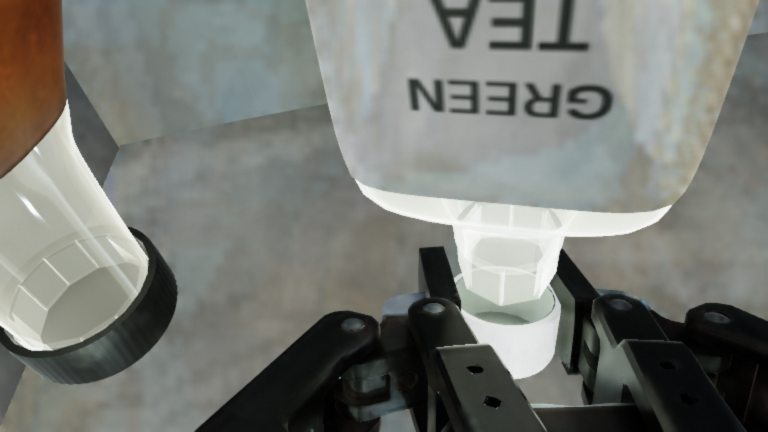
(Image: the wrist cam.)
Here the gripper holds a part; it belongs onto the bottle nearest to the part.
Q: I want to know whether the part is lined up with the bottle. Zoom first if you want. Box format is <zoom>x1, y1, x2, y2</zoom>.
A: <zoom>410, 170, 630, 390</zoom>
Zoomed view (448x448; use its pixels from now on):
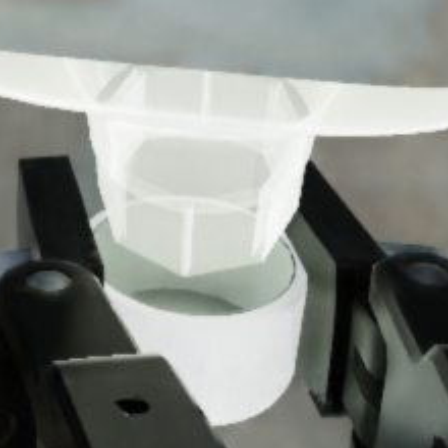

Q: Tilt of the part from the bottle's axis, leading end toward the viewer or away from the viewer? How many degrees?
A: Away, 23°

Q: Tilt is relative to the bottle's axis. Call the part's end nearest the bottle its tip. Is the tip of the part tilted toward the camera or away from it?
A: away

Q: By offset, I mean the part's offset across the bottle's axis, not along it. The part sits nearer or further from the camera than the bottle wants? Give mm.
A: Nearer, 2.9 mm.

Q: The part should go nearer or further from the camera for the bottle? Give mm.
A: Further, 2.9 mm.

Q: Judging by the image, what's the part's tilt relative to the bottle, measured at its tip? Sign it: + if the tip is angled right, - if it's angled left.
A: 2°
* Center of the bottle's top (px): [195, 195]
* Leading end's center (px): [190, 253]
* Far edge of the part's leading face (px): [192, 195]
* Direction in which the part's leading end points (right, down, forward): [-0.01, -0.90, -0.43]
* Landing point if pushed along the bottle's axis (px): [192, 213]
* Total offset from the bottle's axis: 2.9 mm
